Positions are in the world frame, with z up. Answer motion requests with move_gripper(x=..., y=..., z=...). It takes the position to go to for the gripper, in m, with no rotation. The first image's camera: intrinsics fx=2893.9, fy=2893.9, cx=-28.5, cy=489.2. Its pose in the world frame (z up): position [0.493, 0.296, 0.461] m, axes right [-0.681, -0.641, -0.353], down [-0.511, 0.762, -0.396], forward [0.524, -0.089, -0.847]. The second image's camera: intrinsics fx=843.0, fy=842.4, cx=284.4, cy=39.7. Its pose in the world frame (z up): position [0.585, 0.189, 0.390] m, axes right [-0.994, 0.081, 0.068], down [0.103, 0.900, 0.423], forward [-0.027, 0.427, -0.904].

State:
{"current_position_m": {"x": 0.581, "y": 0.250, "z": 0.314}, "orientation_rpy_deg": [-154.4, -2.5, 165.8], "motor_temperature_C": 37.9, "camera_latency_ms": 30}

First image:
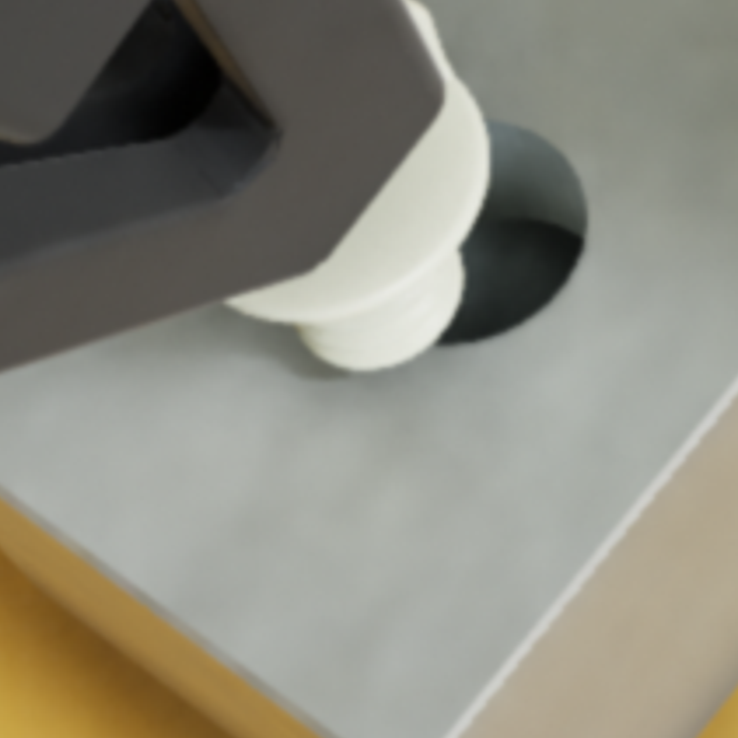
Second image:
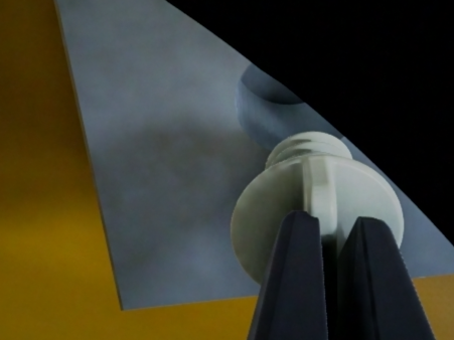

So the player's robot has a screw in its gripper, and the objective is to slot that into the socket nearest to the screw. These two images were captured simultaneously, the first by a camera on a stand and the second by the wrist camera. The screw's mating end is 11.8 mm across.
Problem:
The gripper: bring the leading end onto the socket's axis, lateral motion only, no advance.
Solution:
move_gripper(x=0.582, y=0.242, z=0.314)
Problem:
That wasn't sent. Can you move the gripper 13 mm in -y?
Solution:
move_gripper(x=0.581, y=0.237, z=0.314)
